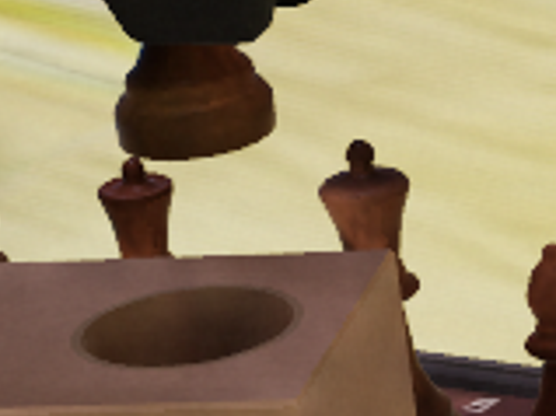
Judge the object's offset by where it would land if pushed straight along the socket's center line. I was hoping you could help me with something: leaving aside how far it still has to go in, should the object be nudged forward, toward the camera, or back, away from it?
forward
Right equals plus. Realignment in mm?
-3.5 mm
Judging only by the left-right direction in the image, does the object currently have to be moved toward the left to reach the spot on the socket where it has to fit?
Yes
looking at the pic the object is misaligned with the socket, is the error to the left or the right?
to the right
